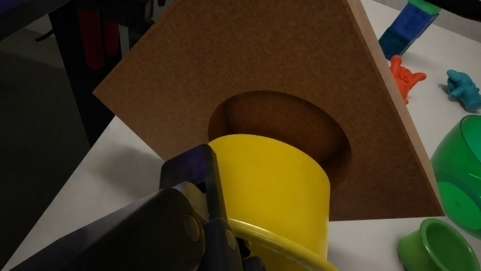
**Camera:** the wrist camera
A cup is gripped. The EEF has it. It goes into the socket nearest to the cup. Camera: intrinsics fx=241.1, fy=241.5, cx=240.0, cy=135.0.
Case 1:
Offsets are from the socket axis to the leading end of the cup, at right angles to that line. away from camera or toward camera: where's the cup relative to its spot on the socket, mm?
away from camera, 10.7 mm

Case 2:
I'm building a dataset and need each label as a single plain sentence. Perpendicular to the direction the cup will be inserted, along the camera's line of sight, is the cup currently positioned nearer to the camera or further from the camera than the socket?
It is positioned further from the camera.

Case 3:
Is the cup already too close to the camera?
No

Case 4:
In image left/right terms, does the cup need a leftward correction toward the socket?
No

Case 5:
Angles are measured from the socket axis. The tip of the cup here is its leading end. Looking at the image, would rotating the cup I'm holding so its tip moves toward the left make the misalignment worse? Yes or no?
Yes

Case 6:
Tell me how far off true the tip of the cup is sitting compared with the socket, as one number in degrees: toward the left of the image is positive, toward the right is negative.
4°

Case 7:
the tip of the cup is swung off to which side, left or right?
left

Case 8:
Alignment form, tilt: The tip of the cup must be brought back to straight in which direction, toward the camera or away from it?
The tip must be brought back 7° away from the camera.

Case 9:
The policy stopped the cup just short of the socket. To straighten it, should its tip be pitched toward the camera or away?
Its tip should be pitched away from the camera.

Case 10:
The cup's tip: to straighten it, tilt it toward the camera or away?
Away, by 7°.
